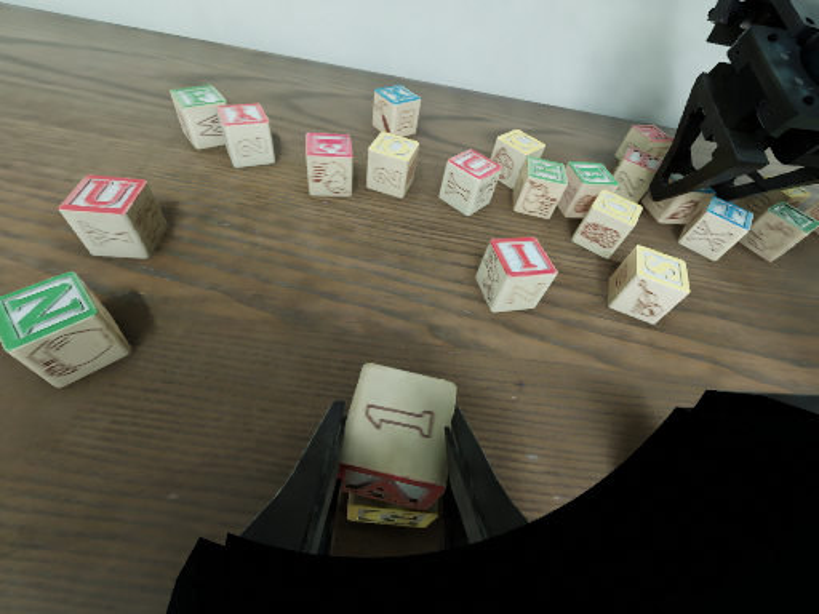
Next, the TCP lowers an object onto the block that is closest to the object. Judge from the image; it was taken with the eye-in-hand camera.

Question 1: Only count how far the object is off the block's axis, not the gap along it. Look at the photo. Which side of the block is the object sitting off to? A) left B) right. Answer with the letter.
A
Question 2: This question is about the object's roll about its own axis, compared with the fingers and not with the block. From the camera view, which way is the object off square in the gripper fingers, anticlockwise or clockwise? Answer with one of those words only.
clockwise
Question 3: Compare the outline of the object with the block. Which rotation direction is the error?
Clockwise
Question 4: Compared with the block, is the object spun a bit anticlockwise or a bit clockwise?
clockwise
